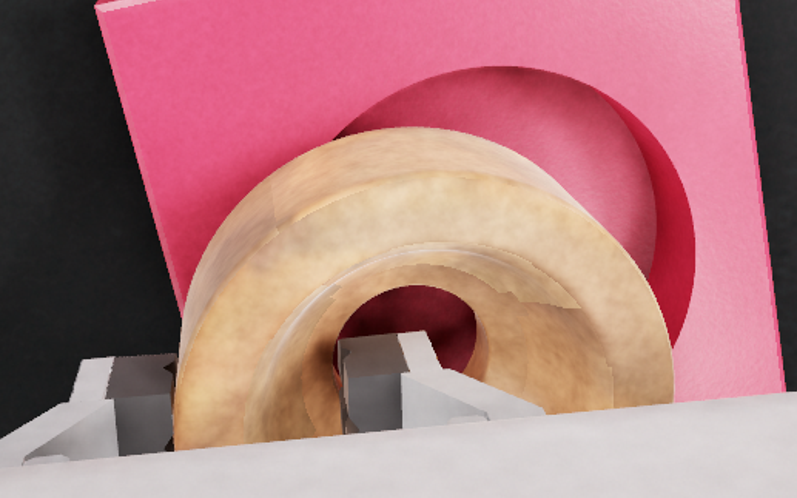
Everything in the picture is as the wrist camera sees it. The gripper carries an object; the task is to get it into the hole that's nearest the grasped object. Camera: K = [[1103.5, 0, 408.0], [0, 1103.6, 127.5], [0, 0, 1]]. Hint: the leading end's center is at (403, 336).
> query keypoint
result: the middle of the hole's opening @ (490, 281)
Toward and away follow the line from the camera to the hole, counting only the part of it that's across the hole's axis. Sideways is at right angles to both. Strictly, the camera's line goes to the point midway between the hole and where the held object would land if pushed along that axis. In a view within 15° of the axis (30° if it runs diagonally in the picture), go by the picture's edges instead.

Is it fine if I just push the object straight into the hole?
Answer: No. Shift the object 18.5 mm right and 0.8 mm to the near side. Then guide it straight in.
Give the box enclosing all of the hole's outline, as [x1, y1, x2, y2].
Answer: [270, 65, 695, 477]
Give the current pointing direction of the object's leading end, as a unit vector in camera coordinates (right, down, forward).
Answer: [-0.16, -0.23, 0.96]
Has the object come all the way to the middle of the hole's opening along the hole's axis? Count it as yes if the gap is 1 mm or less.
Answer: yes
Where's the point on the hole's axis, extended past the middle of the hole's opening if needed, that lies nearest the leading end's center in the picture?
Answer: (491, 282)
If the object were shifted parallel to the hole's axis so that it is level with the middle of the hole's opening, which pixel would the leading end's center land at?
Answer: (402, 334)
